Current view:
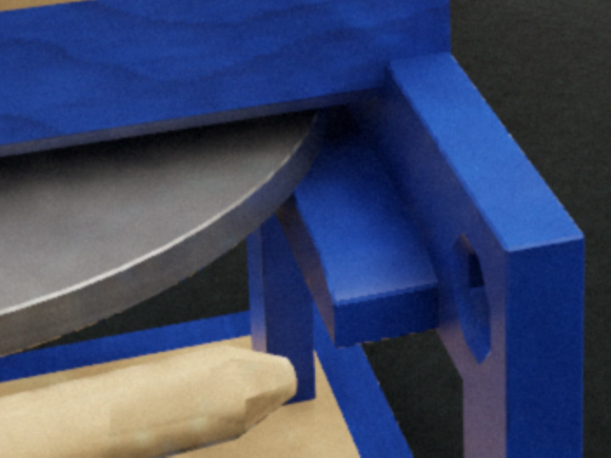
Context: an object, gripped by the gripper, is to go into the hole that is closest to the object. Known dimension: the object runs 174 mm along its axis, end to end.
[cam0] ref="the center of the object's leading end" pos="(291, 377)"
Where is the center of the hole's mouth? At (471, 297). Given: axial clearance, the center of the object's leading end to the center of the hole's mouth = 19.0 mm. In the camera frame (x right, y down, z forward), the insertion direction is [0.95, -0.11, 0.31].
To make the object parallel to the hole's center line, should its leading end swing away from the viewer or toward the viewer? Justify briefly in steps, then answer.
If it were straight, the object would be seen about 81° from end-on
It's seen about 73° from end-on
Its tail end leans 81 - 73 = 8° toward the viewer, so its leading end points away from the viewer
Answer: Toward
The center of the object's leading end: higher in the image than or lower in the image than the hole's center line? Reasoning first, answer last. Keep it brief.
Leading end at (291, 377), hole at (471, 297)
Gap along the axis ≈ 19.0 mm
Pushed straight in, it lands at (484, 337)
Its miss has a component of 40.9 px toward the bottom of the picture
Scale that way ≈ 10.62 px/mm
Offset = 40.9 / 10.62 = 3.9 mm
Answer: Lower
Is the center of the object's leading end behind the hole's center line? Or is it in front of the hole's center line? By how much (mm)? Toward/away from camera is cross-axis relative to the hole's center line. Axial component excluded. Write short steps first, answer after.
Leading end at (291, 377), hole at (471, 297)
Gap along the axis ≈ 19.0 mm
Pushed straight in, it lands at (484, 337)
Its miss has a component of 4.8 px toward the viewer
Scale that way ≈ 2.58 px/mm
Offset = 4.8 / 2.58 = 1.9 mm
Answer: In front, 1.9 mm
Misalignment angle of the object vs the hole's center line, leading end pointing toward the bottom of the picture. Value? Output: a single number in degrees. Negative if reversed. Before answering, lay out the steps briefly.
Leading end at (291, 377)
20 mm back along its center line: (80, 429)
If it were straight, that would be at (75, 421)
The difference has a component of 7.8 px toward the bottom of the picture
At about 11.58 px/mm, that's 7.8 / 11.58 = 0.7 mm
Its tail end leans asin(0.7 / 20) = 2° that way, so its leading end points toward the top of the picture
Answer: -2
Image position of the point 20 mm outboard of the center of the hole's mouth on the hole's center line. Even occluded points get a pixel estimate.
(271, 338)
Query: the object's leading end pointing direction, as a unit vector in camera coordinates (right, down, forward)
[0.89, -0.10, 0.44]
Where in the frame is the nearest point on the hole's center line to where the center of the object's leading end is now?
(282, 335)
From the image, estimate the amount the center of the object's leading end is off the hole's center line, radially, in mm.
4.3 mm
